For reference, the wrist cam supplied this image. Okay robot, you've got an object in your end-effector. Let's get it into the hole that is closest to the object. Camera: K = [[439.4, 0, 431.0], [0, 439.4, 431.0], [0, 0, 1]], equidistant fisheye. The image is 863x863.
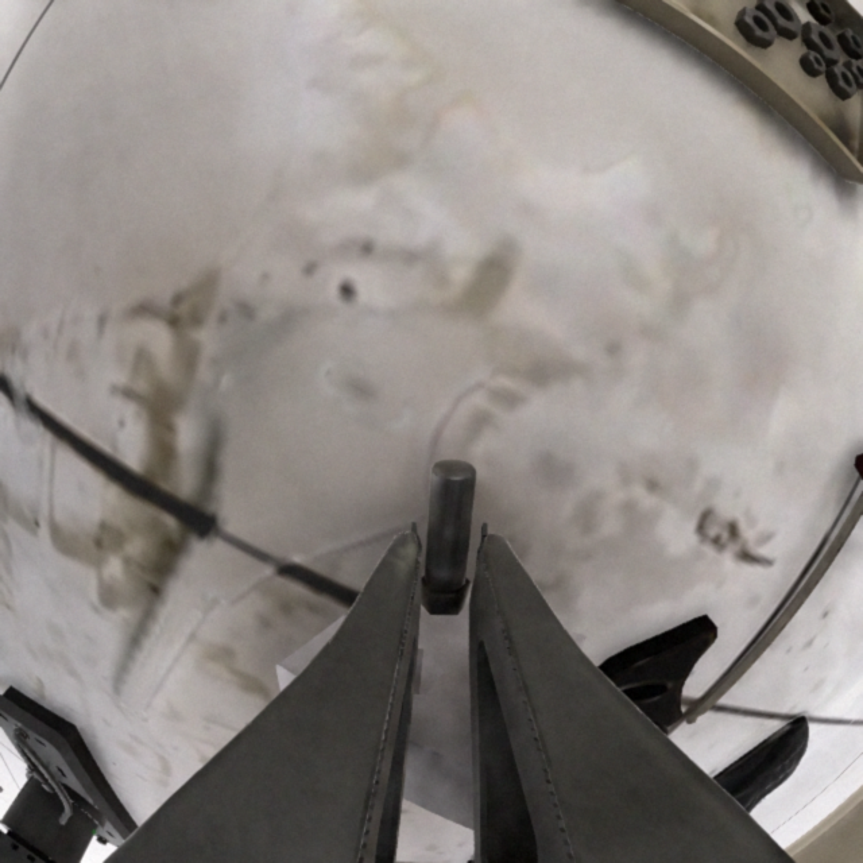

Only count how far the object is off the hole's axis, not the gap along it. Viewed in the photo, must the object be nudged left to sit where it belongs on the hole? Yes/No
Yes

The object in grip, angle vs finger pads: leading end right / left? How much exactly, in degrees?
left, 1°

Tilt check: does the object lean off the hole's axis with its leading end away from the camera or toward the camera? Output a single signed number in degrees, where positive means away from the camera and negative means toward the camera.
4

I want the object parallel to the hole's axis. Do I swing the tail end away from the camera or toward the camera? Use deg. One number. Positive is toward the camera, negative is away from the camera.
-4

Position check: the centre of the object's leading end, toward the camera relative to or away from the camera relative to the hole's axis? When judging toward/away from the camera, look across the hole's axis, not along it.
away

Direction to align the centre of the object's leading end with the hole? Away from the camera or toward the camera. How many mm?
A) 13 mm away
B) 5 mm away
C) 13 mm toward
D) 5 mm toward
D
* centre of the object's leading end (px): (442, 602)
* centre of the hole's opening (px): (404, 669)
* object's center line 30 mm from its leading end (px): (453, 474)
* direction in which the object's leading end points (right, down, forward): [-0.05, 0.95, 0.32]
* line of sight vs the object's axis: 49°
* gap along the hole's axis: 17 mm
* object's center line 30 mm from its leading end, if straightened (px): (456, 470)
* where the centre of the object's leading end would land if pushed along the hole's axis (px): (436, 658)
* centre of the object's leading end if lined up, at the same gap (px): (408, 613)
